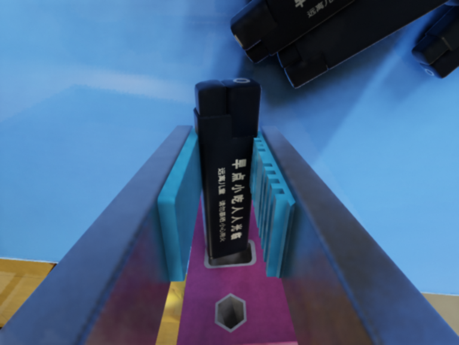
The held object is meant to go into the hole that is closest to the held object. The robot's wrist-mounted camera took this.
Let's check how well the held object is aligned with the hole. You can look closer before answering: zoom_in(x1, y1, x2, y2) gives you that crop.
zoom_in(130, 120, 320, 310)
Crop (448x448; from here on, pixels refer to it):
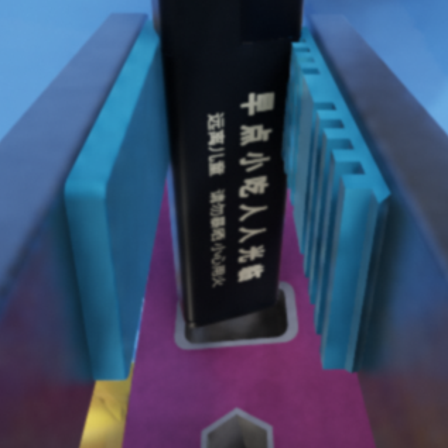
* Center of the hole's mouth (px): x=235, y=313
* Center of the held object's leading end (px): x=227, y=298
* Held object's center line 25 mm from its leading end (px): x=227, y=214
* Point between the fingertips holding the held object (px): x=226, y=84
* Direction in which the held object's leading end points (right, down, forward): [-0.01, 0.81, 0.58]
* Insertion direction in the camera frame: [0.13, 0.79, 0.59]
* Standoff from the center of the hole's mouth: 0.2 cm
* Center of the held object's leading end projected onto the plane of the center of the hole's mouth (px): x=228, y=302
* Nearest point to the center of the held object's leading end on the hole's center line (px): x=234, y=309

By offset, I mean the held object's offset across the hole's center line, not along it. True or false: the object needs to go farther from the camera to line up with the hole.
False

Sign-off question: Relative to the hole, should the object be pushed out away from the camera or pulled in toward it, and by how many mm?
In toward the camera, 3 mm

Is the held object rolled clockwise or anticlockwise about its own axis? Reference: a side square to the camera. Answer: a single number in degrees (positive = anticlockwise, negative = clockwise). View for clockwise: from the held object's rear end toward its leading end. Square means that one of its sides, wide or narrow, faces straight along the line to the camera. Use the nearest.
+16.1

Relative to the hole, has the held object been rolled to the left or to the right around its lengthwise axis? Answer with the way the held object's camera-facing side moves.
Right

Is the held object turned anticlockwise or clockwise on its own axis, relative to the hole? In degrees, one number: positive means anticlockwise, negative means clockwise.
+16.5

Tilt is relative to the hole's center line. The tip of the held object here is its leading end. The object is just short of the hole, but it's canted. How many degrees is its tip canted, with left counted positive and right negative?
+7.9°

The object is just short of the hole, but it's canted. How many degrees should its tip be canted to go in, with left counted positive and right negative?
-7.9°

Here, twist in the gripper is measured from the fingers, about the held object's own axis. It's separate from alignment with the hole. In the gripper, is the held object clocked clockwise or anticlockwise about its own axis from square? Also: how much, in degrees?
16.0° anticlockwise
